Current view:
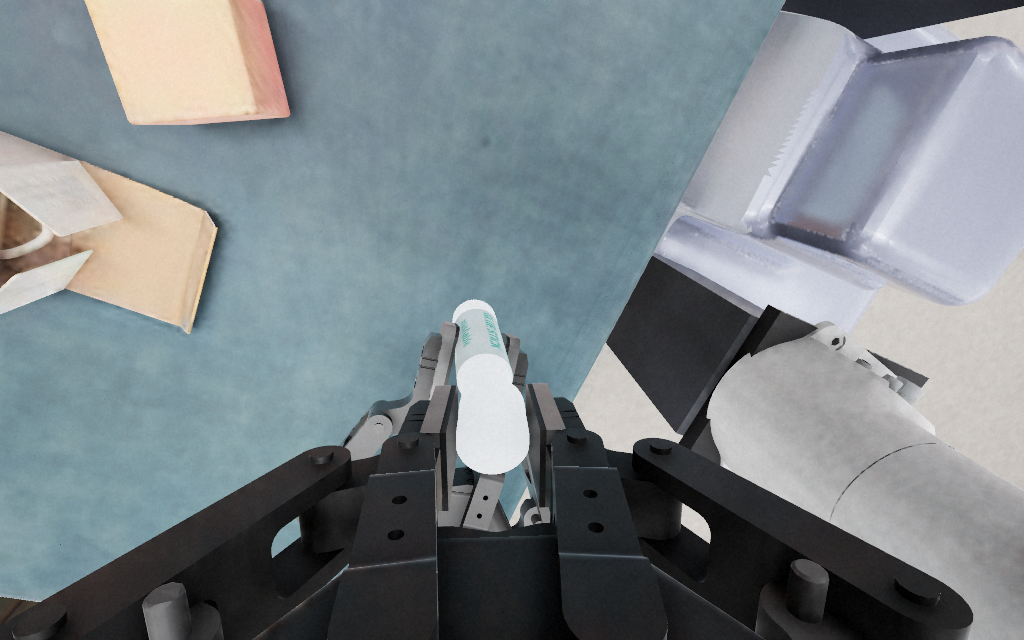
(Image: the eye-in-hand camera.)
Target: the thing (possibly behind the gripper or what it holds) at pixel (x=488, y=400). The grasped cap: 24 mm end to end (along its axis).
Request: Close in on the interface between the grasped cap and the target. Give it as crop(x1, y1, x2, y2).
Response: crop(430, 340, 570, 480)
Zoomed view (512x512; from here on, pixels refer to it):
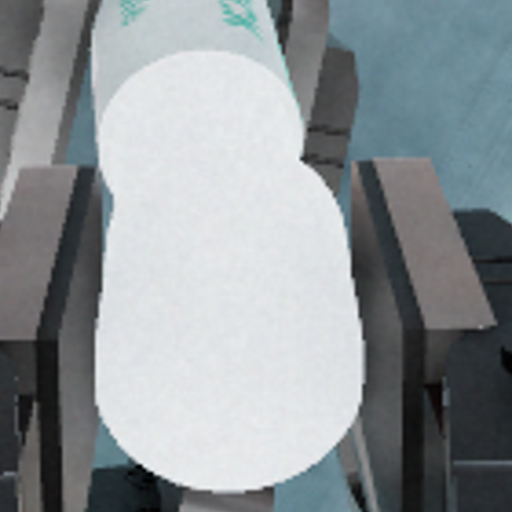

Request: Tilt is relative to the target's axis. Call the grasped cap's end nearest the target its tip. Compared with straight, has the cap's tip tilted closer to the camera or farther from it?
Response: Farther from the camera.

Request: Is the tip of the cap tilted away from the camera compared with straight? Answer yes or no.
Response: yes

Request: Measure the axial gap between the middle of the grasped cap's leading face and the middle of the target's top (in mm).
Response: 7.7

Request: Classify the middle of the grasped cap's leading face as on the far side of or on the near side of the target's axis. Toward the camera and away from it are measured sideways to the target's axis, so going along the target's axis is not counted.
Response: near side

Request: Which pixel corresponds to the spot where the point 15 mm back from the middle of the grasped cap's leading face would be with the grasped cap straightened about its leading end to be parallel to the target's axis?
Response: (243, 338)

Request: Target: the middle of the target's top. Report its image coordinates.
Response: (215, 222)

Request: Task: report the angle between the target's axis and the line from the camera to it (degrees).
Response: 32

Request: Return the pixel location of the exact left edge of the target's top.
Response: (117, 242)

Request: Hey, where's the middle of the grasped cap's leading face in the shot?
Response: (226, 248)

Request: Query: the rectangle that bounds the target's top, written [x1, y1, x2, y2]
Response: [116, 136, 312, 304]

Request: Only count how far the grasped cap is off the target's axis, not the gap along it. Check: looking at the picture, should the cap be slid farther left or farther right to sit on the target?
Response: Farther left

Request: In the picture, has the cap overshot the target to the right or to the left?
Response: It has overshot to the right.

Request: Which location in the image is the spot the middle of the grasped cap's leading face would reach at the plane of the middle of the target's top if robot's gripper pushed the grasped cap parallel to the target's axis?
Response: (218, 207)

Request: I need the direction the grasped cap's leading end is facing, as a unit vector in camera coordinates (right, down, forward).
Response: [-0.05, -0.28, 0.96]

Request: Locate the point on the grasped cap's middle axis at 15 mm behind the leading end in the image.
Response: (228, 324)

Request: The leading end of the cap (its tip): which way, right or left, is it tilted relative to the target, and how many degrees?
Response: Right, 4°

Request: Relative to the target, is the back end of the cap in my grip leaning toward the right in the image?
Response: No

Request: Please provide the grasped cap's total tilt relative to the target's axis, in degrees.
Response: 8
